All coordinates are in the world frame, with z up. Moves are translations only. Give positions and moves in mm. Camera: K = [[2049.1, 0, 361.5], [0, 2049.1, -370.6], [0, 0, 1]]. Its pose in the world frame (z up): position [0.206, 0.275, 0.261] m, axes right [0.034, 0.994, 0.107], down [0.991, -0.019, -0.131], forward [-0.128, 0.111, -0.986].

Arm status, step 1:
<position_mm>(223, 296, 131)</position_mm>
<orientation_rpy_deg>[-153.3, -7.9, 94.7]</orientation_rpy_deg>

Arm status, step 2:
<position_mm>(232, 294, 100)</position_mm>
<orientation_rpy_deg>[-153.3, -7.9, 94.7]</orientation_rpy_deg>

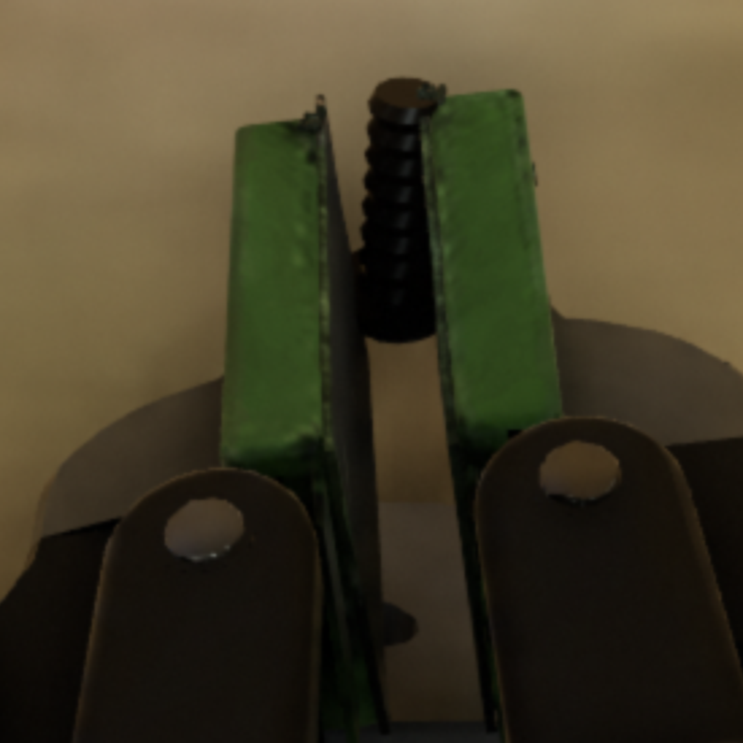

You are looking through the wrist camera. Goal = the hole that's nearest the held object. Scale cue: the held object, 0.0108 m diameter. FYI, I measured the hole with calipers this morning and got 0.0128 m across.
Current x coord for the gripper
232 mm
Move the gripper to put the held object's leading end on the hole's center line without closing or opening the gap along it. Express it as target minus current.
(0, -2, 0)
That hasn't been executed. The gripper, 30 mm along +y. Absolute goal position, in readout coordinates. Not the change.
(232, 324, 100)
